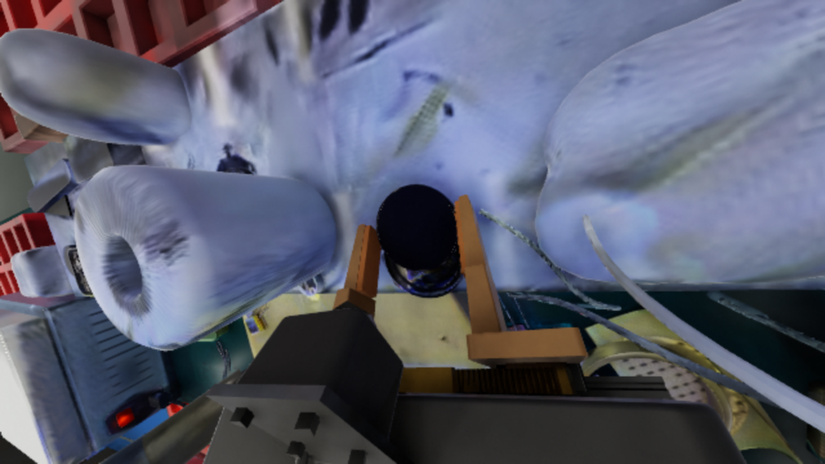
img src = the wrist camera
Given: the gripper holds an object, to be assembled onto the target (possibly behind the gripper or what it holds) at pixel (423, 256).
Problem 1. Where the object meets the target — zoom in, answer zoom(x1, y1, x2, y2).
zoom(300, 120, 570, 390)
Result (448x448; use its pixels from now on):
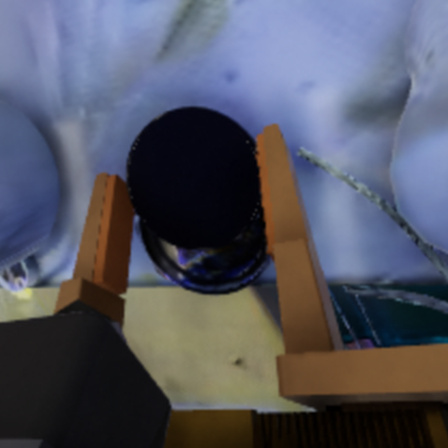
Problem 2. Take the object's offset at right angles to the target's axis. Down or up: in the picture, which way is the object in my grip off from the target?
up
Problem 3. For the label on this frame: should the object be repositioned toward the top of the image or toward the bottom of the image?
Bottom
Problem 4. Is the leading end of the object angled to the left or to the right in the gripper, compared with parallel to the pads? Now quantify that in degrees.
Can't tell exactly from this view: somewhere between 39° left and 15° right. A closer look or another angle would help.
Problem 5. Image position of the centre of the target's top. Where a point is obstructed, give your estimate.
(204, 226)
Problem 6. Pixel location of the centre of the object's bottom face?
(194, 179)
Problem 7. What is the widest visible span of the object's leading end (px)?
145 px
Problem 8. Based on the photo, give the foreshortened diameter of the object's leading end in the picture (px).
135 px
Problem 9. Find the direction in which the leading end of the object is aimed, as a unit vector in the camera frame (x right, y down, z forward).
[0.33, -0.20, 0.92]
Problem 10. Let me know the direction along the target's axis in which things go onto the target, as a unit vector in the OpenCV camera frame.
[0.34, -0.18, 0.92]
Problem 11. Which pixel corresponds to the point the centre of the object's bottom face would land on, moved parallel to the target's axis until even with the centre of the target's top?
(202, 175)
